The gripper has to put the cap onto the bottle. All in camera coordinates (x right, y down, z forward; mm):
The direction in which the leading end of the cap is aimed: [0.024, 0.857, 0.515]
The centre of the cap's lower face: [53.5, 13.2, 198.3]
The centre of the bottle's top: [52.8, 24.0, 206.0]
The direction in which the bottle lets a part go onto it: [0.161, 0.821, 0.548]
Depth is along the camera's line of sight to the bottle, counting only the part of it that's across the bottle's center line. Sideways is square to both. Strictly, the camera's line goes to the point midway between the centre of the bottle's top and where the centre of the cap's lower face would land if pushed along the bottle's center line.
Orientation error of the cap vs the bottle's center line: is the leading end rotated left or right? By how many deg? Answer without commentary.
7° left

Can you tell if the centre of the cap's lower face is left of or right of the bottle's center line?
right

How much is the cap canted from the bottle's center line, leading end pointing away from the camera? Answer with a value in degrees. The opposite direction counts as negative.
-4
